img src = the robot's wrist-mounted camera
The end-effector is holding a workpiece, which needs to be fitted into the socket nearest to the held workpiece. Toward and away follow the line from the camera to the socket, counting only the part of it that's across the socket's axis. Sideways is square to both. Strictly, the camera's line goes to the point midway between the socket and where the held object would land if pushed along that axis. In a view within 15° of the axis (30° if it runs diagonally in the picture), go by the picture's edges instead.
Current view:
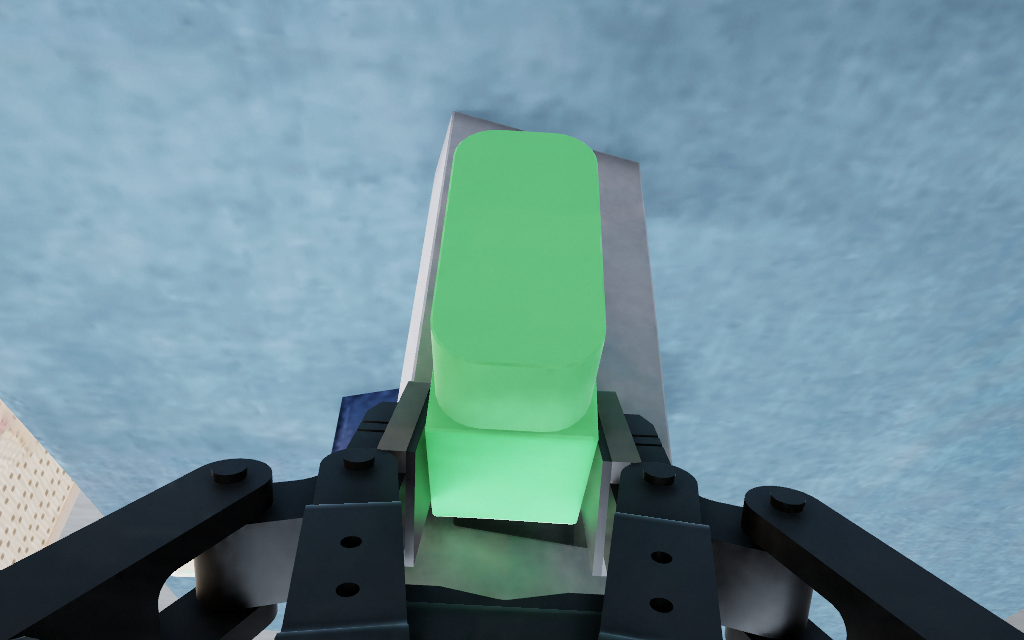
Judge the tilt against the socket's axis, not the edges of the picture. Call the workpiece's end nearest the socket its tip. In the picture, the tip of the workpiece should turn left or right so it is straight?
left
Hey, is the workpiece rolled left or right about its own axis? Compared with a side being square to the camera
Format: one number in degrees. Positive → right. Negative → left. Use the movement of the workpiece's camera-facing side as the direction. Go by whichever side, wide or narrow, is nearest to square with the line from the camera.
2
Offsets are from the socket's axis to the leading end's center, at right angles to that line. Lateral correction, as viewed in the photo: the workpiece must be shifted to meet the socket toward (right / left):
Right
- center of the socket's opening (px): [528, 413]
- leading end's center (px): [511, 398]
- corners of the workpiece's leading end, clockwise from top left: [457, 296], [574, 303], [578, 526], [431, 518]
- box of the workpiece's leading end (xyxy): [431, 296, 578, 526]
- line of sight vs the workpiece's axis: 33 degrees
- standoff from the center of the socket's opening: 4.9 mm
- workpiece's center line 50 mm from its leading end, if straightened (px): [587, 262]
